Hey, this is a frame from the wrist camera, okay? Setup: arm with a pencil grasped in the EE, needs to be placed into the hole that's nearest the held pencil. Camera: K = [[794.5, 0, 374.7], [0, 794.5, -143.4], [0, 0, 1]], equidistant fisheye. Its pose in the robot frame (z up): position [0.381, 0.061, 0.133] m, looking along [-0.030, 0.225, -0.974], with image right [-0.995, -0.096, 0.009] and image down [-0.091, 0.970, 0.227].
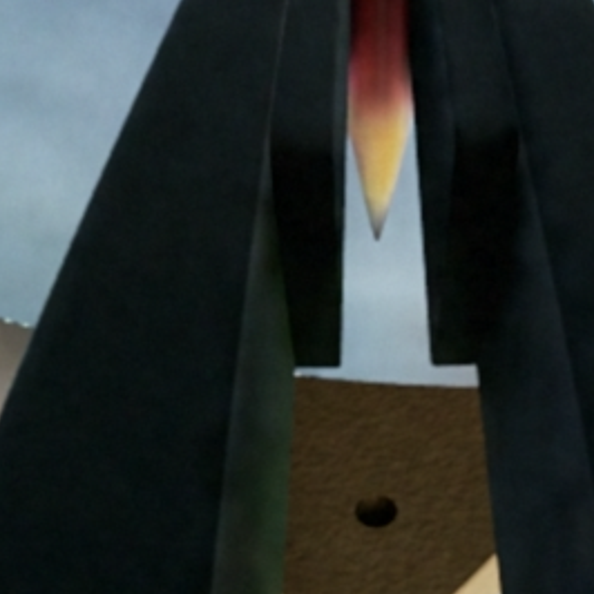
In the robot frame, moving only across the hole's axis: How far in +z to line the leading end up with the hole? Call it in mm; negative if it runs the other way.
-1.6
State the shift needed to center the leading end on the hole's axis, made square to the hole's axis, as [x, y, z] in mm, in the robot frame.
[0.3, 0.0, -1.6]
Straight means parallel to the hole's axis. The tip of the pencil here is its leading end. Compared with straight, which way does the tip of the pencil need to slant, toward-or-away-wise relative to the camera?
Away from the camera
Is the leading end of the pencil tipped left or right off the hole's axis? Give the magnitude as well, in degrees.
Left, 1°
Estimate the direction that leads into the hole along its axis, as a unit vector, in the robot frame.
[-0.10, 1.00, 0.00]
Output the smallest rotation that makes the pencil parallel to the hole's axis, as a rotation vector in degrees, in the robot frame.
[-6, -1, 1]
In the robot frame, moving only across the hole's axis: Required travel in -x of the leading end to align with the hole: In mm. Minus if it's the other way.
-0.3
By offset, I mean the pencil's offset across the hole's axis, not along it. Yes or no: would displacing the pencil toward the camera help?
No
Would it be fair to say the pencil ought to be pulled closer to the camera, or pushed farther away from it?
pushed
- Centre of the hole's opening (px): (376, 511)
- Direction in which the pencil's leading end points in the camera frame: [-0.01, 0.99, 0.13]
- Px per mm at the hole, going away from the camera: 4.9
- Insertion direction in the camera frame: [0.00, 0.97, 0.23]
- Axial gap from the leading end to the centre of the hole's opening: 63.4 mm
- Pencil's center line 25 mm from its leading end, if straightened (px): (376, 38)
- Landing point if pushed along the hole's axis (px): (377, 519)
